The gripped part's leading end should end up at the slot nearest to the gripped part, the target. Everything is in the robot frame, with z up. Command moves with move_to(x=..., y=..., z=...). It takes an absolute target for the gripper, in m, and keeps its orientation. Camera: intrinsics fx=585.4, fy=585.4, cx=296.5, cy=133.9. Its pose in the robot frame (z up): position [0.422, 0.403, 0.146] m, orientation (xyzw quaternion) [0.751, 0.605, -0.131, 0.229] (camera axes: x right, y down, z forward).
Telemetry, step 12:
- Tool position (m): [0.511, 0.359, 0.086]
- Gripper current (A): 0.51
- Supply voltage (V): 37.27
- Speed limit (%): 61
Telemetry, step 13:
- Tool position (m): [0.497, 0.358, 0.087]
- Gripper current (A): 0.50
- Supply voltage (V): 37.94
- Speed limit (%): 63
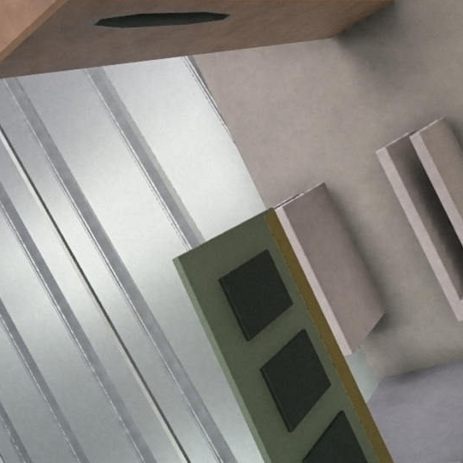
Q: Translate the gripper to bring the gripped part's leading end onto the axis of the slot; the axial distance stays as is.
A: move_to(x=0.494, y=0.372, z=0.096)
